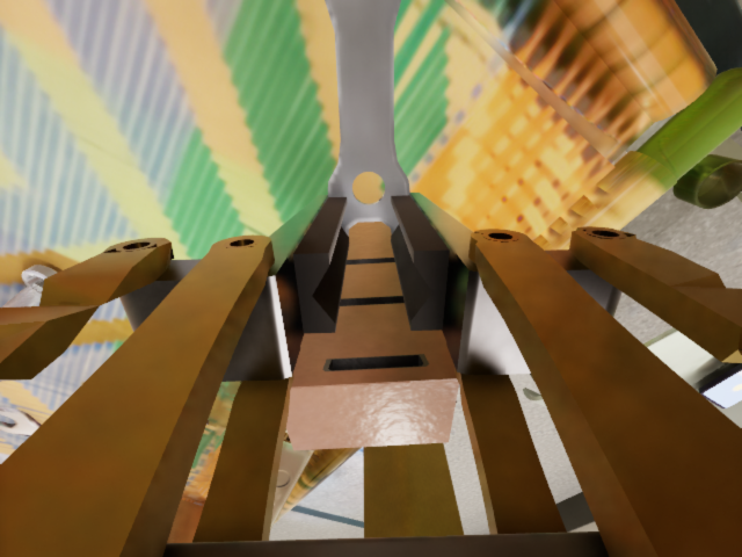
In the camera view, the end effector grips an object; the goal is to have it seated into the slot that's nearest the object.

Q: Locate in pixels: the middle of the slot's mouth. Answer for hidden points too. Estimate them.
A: (372, 300)

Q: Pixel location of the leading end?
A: (370, 243)

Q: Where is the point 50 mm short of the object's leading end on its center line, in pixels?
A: (366, 116)

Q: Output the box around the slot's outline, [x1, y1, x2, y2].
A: [335, 296, 409, 306]

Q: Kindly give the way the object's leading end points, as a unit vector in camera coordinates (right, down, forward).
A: [0.03, 0.86, 0.50]

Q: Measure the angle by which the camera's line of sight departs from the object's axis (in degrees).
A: 66 degrees

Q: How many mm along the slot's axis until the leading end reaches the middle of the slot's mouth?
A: 32.0 mm

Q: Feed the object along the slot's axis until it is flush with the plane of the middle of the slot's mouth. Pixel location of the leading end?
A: (372, 301)

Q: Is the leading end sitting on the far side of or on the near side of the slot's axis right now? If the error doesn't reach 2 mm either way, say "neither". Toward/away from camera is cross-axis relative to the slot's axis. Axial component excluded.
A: neither

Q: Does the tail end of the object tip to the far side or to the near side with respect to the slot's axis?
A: Far side

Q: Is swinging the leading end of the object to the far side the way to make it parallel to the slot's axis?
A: Yes

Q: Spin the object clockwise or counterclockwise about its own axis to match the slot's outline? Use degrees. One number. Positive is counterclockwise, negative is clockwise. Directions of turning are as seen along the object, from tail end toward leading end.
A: +2

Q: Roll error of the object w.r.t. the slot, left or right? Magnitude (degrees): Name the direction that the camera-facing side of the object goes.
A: Left, 2 degrees

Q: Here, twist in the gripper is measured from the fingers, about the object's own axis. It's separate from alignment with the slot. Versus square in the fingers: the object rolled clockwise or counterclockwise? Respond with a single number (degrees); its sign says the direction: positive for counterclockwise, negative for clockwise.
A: -1
